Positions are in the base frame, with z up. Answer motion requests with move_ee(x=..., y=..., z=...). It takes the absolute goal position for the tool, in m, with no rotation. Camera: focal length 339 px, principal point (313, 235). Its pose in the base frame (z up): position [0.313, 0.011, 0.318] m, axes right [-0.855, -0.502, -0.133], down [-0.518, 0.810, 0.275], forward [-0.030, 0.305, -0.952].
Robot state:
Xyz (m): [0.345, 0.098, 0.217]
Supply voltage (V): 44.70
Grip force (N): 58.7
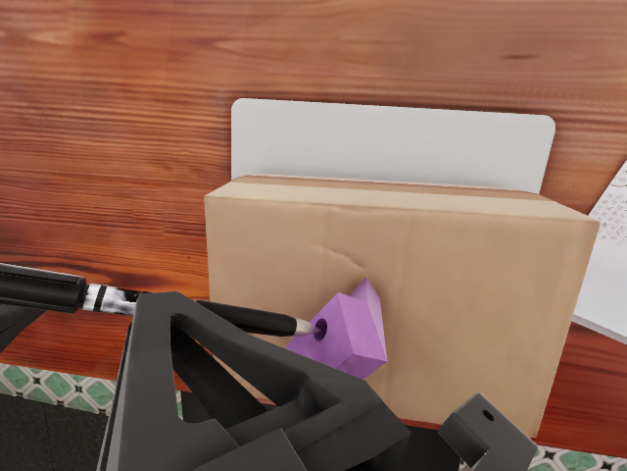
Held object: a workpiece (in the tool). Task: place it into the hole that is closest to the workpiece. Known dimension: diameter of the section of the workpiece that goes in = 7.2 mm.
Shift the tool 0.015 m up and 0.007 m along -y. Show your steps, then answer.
Now at [0.345, 0.098, 0.217]
Move by [0.000, -0.007, 0.015]
x: 0.345 + 0.000 = 0.345
y: 0.098 - 0.007 = 0.091
z: 0.217 + 0.015 = 0.232
Final answer: move_ee(x=0.345, y=0.091, z=0.232)

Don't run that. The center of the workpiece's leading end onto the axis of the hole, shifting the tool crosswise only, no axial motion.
move_ee(x=0.346, y=0.100, z=0.214)
